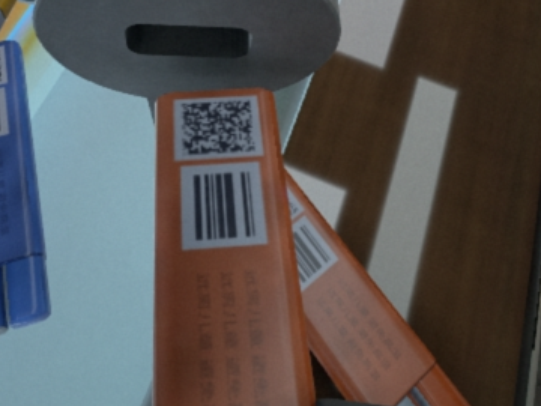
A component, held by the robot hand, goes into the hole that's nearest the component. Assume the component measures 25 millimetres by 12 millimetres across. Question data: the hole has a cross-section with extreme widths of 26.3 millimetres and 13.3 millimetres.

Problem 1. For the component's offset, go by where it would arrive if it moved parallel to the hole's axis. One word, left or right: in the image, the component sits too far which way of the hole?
right
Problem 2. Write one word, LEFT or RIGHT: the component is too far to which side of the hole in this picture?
RIGHT
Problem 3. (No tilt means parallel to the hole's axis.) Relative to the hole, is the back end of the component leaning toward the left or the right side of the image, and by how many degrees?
Toward the right side, 4 degrees
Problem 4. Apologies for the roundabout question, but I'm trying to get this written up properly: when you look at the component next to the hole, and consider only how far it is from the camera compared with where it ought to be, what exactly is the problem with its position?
It's too far from the camera
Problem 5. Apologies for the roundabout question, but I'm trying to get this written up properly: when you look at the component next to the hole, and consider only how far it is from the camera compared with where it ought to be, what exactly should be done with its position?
Move it closer to the camera
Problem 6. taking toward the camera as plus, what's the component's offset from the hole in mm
-8.5 mm
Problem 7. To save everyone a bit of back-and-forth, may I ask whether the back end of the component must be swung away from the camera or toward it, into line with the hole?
Away
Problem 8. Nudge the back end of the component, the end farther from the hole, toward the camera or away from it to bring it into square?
Away from it
